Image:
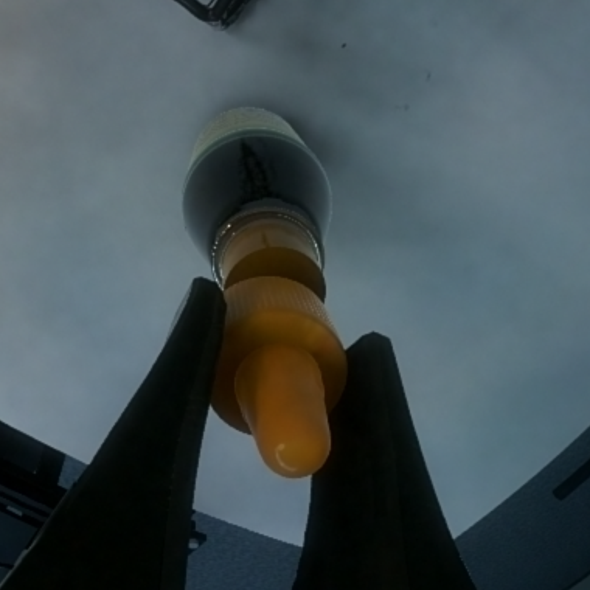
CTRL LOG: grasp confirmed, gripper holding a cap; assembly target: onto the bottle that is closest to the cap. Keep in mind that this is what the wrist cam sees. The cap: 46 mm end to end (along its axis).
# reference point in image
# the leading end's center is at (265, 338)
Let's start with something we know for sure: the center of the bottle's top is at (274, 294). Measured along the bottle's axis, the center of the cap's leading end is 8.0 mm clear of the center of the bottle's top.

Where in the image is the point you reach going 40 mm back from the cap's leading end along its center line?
(293, 440)
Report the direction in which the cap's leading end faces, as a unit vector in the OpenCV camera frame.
[-0.14, -0.36, 0.92]
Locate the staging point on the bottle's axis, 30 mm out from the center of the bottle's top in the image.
(290, 369)
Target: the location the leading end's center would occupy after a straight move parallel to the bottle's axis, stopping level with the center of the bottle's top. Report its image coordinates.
(263, 321)
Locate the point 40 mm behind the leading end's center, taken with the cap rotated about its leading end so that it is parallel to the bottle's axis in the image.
(285, 467)
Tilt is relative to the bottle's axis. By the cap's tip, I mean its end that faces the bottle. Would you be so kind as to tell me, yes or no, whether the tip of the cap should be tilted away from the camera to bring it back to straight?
No
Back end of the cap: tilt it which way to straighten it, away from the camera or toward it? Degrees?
Away from the camera, 8°
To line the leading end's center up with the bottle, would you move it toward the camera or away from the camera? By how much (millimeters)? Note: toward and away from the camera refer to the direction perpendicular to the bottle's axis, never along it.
Toward, 6.8 mm
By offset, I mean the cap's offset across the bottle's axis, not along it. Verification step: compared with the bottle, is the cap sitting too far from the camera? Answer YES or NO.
YES
